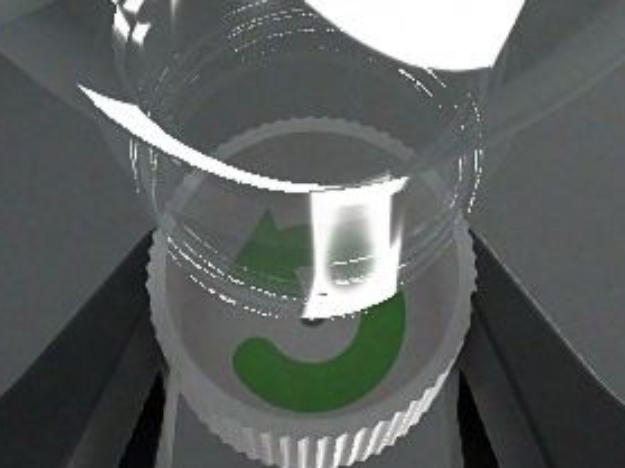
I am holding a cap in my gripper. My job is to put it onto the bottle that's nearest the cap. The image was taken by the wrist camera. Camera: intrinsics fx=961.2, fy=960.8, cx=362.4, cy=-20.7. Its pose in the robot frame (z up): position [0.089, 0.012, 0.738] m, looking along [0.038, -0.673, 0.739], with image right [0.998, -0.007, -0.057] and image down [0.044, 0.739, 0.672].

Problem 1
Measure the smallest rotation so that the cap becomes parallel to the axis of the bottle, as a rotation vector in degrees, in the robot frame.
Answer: [-6, 0, 0]
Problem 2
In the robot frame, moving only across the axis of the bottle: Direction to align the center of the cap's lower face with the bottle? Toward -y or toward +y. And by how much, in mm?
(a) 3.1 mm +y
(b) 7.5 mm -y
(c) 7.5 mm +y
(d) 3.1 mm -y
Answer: d
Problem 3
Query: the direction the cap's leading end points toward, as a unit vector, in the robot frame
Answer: [-0.01, 0.10, -1.00]
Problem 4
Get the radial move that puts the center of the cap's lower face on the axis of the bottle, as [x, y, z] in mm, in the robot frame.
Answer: [-0.8, -3.1, 0.0]
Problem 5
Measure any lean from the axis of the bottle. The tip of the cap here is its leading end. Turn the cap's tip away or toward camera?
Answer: away
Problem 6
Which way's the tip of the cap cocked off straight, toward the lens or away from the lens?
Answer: Toward
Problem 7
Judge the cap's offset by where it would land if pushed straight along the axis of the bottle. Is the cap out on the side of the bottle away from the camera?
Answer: No
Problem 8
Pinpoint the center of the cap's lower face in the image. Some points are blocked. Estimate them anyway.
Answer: [313, 262]
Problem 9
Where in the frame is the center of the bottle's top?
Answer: [308, 170]
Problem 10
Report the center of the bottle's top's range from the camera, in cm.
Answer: 8.8 cm
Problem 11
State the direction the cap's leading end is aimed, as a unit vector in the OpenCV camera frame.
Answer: [0.05, -0.60, -0.80]
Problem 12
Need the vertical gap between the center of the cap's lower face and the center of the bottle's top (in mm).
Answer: 11.4 mm
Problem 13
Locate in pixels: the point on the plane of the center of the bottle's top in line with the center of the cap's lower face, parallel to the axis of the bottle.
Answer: [316, 202]
